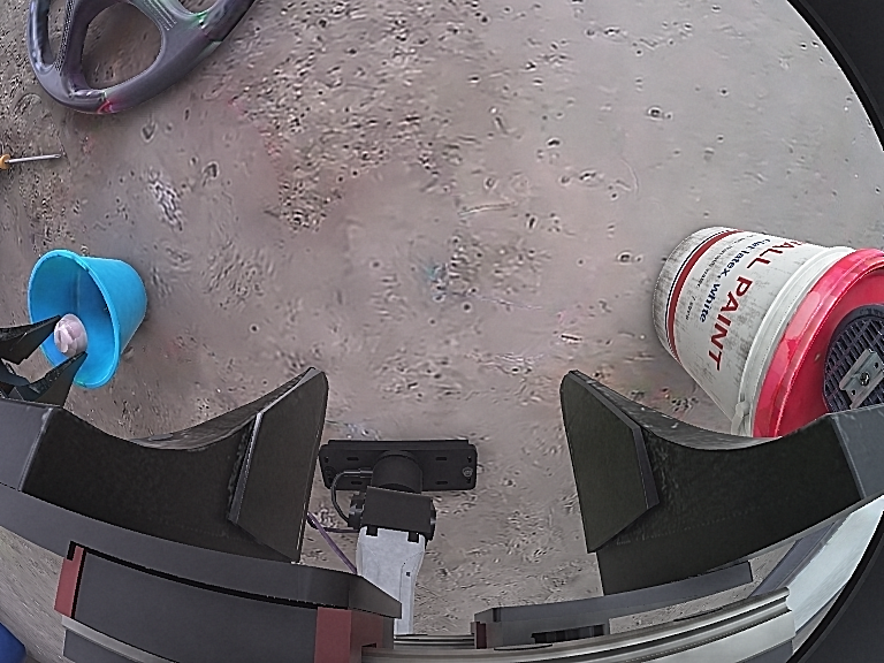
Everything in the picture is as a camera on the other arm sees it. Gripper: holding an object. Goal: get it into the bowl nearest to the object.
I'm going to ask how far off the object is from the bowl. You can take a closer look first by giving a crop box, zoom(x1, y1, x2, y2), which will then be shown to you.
zoom(0, 210, 220, 430)
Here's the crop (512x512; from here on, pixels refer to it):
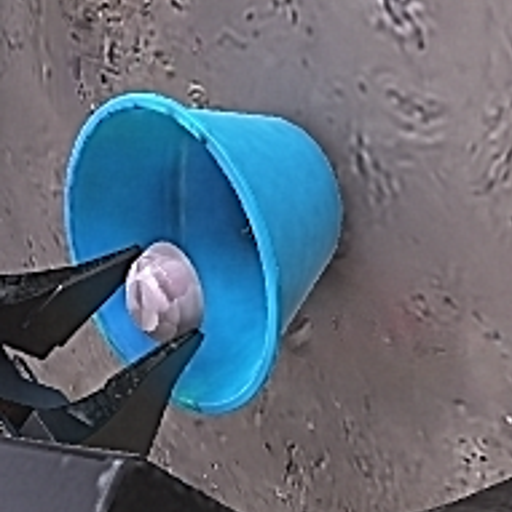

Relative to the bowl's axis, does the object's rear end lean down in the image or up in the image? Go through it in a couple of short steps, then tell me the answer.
Leading end at [171, 292]
20 mm back along its center line: [144, 304]
If it were straight, that would be at [145, 307]
The difference has a component of 3.2 px up in the image
At about 2.08 px/mm, that's 3.2 / 2.08 = 1.5 mm
Its rear end leans asin(1.5 / 20) = 4° that way, so its leading end points down in the image
Answer: Up
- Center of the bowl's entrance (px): [178, 252]
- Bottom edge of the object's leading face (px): [191, 339]
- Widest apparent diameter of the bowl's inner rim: 280 px
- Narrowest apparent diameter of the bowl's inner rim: 165 px
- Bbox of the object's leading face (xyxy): [141, 241, 204, 341]
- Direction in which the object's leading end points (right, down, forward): [-0.01, -0.29, 0.96]
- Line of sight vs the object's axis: 52°
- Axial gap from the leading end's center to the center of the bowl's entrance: 12.9 mm
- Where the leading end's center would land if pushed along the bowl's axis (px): [188, 282]
